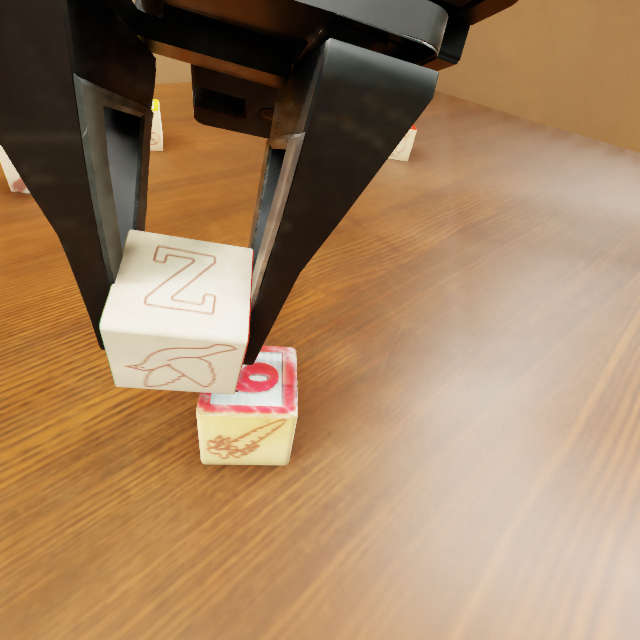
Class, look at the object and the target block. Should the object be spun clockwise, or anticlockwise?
clockwise
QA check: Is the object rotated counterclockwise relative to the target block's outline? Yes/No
Yes
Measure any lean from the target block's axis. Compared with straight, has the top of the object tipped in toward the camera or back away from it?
It has tipped 13 degrees in toward the camera.
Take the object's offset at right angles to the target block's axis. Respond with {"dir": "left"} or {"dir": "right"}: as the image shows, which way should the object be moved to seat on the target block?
{"dir": "right"}
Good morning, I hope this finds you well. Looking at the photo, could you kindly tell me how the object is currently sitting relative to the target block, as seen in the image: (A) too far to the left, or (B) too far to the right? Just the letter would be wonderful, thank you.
A
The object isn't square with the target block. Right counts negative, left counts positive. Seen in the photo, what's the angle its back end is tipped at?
-5°
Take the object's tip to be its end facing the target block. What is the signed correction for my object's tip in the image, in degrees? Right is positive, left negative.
5°
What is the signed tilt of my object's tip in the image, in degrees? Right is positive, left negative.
-5°
